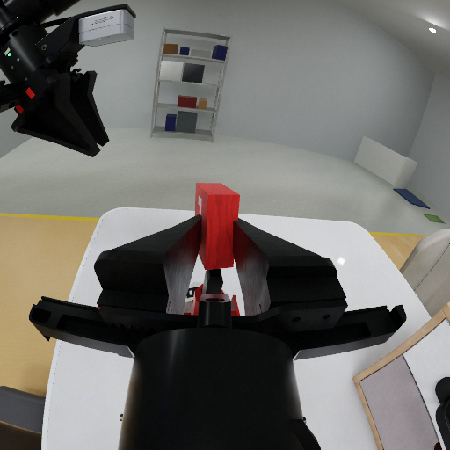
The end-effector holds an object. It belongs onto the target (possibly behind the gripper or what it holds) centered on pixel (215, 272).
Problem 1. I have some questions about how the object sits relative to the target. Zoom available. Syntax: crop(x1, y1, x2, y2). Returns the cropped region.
crop(160, 200, 260, 300)
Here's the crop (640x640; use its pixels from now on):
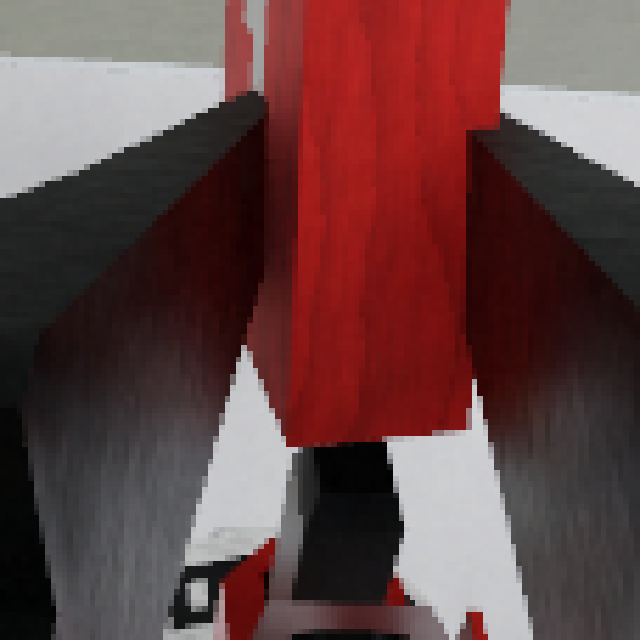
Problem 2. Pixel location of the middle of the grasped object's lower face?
(331, 351)
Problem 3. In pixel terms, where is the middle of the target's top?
(355, 463)
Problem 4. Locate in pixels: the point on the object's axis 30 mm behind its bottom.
(345, 91)
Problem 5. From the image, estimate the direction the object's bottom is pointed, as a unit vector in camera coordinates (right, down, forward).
[-0.07, 0.94, 0.33]
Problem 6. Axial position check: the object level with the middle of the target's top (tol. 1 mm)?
no
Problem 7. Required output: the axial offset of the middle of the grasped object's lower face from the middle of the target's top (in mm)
11.9 mm
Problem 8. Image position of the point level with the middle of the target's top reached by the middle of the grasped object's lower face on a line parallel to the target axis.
(318, 423)
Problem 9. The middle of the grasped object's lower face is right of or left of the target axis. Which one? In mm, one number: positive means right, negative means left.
-5.1
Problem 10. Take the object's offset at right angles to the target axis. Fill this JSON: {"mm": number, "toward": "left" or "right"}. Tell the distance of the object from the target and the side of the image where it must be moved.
{"mm": 5.1, "toward": "right"}
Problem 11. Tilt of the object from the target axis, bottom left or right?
right
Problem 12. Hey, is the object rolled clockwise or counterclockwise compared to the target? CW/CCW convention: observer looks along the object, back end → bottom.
counterclockwise
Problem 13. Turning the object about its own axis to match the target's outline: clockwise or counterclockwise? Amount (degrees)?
clockwise, 10.0 degrees
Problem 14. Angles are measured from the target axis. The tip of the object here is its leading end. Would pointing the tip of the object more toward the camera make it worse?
Yes
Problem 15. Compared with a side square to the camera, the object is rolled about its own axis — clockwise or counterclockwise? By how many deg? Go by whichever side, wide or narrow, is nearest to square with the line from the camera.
counterclockwise, 15.3 degrees
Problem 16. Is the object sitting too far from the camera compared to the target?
Yes
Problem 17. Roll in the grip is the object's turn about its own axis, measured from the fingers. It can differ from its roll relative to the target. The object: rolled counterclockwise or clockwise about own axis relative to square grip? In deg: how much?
counterclockwise, 15.4 degrees
